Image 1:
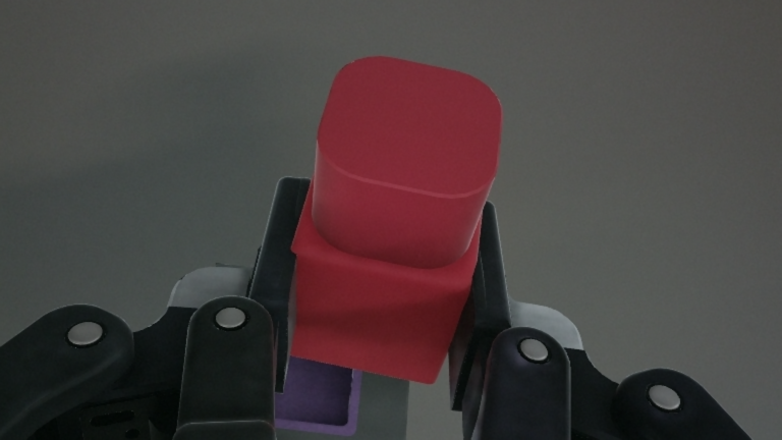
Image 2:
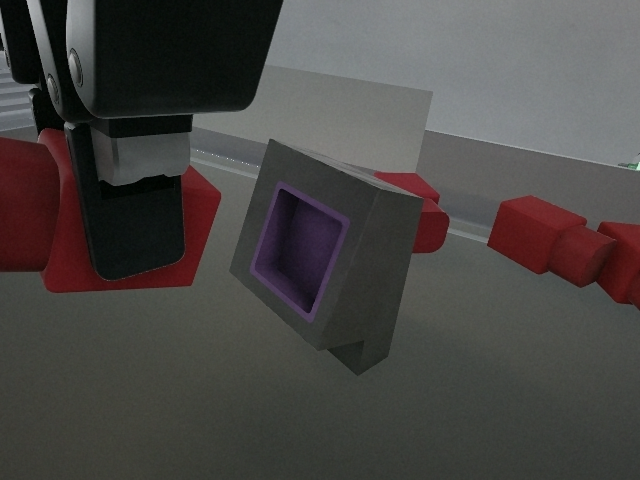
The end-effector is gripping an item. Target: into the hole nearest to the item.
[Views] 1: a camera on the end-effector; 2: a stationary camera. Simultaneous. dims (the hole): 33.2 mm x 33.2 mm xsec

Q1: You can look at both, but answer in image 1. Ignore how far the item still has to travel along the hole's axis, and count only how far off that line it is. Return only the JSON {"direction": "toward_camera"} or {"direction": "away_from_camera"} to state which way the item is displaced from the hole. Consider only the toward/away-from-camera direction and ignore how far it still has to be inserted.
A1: {"direction": "toward_camera"}
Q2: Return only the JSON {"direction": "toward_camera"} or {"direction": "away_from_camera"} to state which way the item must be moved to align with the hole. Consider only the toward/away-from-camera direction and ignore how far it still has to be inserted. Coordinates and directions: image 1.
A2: {"direction": "away_from_camera"}
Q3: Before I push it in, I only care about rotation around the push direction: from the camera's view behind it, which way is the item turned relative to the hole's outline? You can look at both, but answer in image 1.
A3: Clockwise
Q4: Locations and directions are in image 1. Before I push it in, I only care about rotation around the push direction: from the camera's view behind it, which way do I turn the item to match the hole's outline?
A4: Counterclockwise
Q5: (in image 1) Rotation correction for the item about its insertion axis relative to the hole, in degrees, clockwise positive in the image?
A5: -5
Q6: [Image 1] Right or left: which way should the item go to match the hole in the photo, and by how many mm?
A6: Left, 18 mm
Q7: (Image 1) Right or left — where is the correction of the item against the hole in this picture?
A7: Left
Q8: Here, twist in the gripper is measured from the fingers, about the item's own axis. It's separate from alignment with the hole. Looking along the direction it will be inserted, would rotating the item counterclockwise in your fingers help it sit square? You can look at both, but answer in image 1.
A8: Yes
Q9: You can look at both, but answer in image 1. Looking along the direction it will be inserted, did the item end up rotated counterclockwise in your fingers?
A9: No
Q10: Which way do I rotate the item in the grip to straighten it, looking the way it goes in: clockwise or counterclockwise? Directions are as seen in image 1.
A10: counterclockwise
